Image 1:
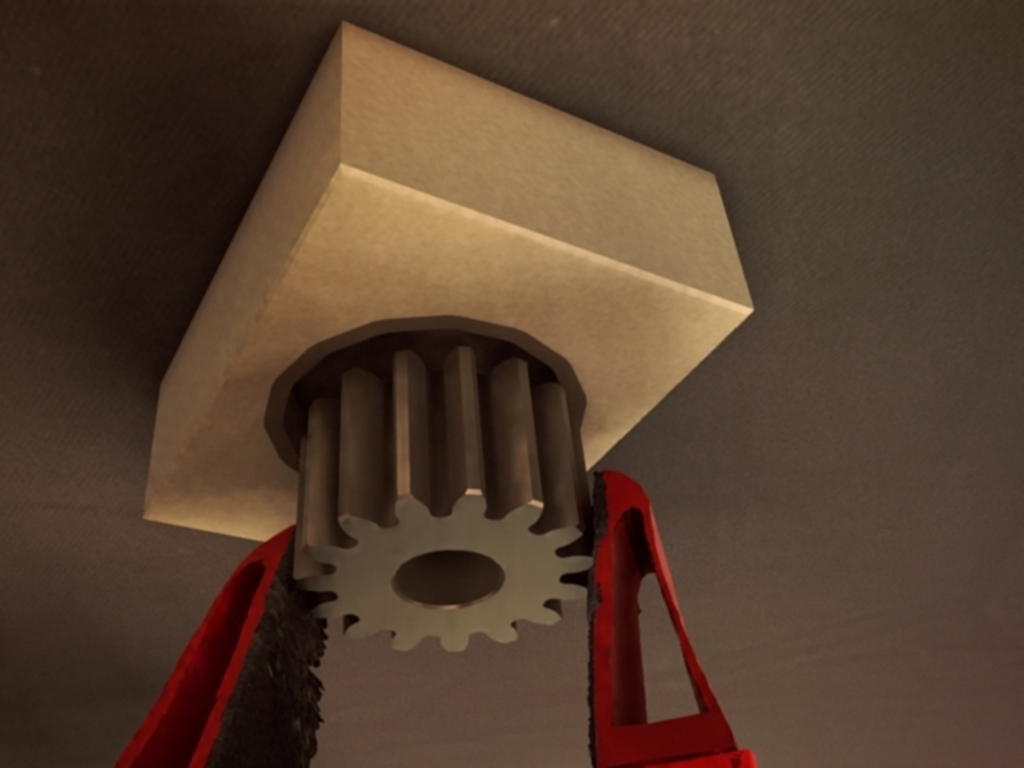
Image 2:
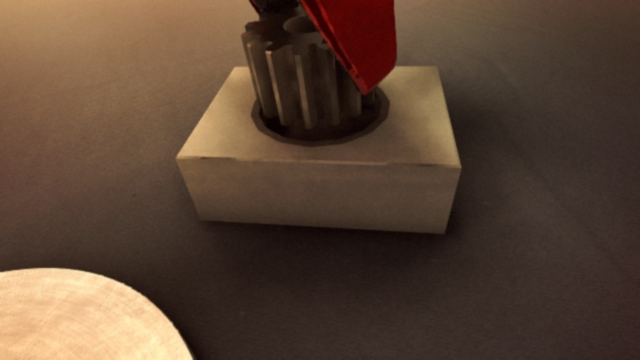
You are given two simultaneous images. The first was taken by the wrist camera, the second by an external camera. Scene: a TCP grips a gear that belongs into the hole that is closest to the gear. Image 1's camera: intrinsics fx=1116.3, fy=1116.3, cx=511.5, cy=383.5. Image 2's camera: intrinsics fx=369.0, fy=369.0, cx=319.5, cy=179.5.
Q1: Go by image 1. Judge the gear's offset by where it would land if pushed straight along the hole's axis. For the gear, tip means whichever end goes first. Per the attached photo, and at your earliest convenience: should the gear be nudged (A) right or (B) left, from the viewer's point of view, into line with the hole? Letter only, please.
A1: B
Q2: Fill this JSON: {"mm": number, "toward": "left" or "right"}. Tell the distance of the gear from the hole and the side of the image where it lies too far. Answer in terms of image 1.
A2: {"mm": 2, "toward": "right"}
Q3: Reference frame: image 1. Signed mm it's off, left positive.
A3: -2 mm
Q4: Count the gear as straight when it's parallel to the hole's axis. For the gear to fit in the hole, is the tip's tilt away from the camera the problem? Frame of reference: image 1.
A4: Yes
